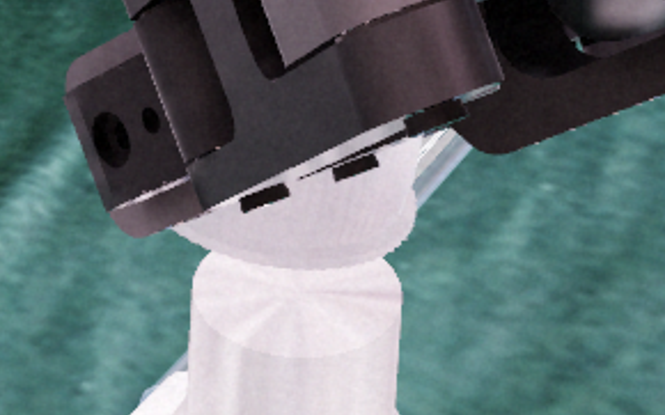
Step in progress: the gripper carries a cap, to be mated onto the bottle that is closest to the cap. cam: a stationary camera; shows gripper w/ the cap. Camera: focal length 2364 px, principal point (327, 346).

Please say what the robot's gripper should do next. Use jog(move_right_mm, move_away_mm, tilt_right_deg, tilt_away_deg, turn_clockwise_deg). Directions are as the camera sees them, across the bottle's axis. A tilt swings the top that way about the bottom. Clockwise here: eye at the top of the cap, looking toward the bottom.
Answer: jog(3.2, -4.2, -7, -5, 0)
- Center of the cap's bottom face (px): (275, 191)
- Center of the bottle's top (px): (297, 289)
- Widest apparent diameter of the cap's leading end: 284 px
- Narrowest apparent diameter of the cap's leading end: 144 px
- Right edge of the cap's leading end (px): (414, 213)
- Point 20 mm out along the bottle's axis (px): (303, 155)
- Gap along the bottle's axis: 11.6 mm
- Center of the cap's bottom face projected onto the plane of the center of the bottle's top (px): (272, 267)
